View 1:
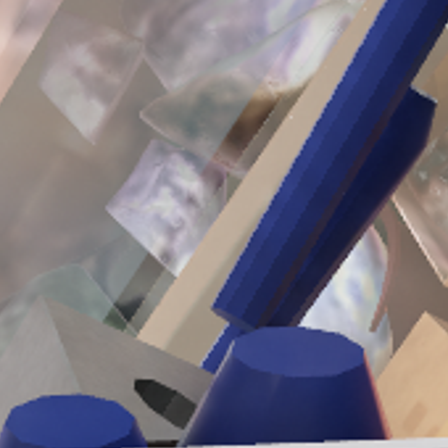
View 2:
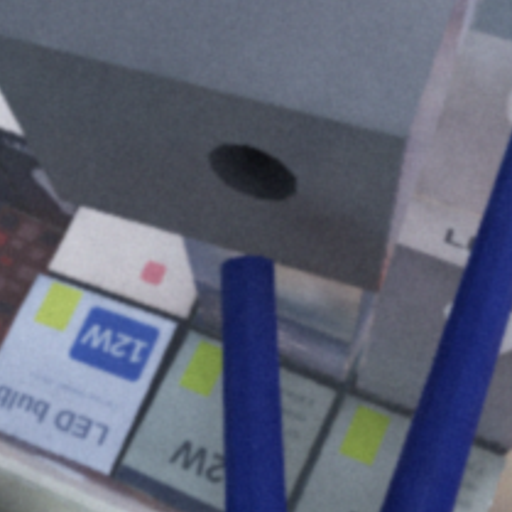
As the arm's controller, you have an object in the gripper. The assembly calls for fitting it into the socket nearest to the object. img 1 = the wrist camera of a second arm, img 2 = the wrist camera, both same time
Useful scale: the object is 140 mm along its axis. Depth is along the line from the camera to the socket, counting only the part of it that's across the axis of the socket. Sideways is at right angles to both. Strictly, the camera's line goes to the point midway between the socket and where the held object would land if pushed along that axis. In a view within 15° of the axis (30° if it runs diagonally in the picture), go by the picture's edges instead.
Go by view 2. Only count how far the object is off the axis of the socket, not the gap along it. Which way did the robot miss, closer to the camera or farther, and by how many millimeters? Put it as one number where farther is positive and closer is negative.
+1.0 mm

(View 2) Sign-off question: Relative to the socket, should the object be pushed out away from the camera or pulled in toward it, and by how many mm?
In toward the camera, 1.0 mm

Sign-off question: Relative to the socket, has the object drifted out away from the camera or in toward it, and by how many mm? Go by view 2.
Out away from the camera, 1.0 mm

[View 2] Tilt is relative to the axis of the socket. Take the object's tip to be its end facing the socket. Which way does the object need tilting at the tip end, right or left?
Right

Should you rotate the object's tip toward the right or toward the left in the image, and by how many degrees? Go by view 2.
Toward the right, 22.5°

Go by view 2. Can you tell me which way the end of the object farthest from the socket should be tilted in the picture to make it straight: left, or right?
Left

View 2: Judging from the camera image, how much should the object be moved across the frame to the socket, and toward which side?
4.4 mm toward the left
